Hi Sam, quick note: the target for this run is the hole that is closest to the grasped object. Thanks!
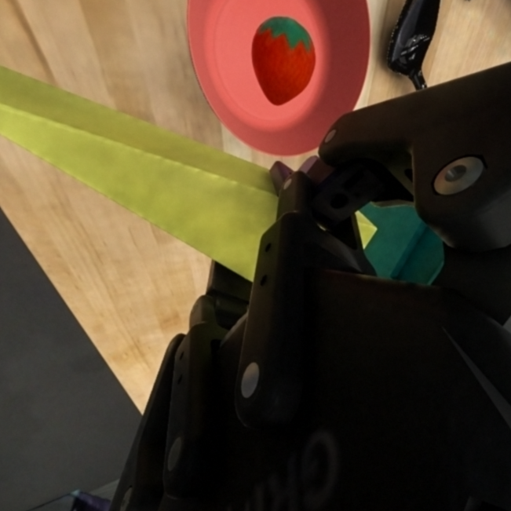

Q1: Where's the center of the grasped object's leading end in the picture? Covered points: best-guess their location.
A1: [331, 261]

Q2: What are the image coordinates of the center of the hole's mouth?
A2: [422, 255]

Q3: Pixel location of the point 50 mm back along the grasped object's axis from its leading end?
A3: [261, 250]

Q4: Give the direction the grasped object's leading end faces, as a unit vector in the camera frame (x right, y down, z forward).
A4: [0.85, 0.14, 0.51]

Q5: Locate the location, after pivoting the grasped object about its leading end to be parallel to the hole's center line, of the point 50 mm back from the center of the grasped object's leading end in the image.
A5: [261, 257]

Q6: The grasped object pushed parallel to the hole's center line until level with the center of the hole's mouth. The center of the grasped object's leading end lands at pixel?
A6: [431, 267]

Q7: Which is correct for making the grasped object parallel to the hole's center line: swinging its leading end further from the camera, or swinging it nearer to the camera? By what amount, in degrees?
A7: further, 0.3°

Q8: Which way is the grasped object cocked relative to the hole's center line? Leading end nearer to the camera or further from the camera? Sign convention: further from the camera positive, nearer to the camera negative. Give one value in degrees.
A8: -0.3

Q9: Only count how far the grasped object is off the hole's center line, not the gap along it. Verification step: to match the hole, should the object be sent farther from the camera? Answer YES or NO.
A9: YES

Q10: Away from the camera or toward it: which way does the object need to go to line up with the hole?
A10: away

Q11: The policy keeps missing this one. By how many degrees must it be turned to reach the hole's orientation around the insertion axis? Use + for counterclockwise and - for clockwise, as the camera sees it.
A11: 6.2°

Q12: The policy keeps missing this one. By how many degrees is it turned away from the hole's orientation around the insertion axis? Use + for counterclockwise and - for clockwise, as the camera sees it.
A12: -6.2°
